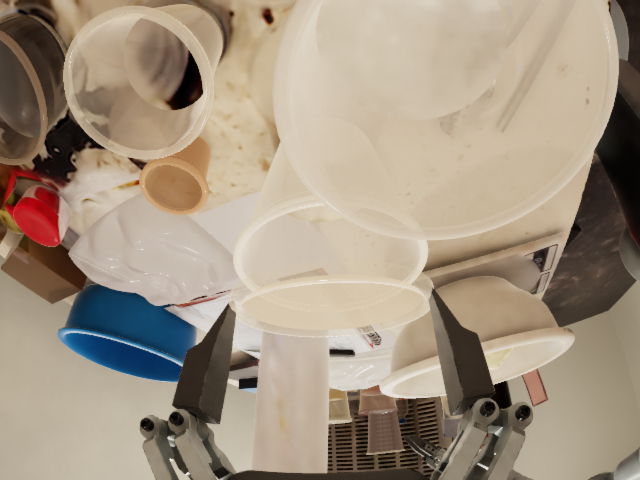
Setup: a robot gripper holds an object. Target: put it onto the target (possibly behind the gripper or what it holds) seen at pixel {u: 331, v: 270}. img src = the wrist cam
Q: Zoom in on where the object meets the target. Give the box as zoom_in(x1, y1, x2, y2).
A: zoom_in(90, 60, 460, 430)
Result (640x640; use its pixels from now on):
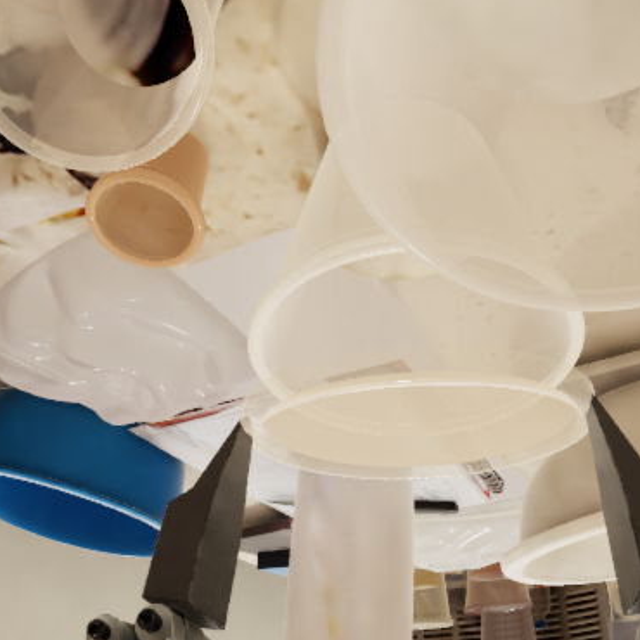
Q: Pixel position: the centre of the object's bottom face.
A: (419, 420)
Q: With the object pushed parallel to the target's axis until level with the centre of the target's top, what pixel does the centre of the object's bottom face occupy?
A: (416, 366)
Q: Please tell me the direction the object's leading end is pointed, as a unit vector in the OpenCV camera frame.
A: [-0.03, -0.87, 0.49]
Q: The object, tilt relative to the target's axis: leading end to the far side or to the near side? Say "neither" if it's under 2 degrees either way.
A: near side
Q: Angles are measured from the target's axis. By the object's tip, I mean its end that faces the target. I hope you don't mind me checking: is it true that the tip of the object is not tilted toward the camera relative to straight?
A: No
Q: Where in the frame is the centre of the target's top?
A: (417, 364)
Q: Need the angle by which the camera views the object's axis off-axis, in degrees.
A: 72
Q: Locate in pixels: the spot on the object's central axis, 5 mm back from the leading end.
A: (419, 436)
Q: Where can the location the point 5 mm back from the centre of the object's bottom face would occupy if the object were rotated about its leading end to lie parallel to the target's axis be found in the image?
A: (419, 435)
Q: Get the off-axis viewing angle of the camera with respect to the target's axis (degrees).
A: 57
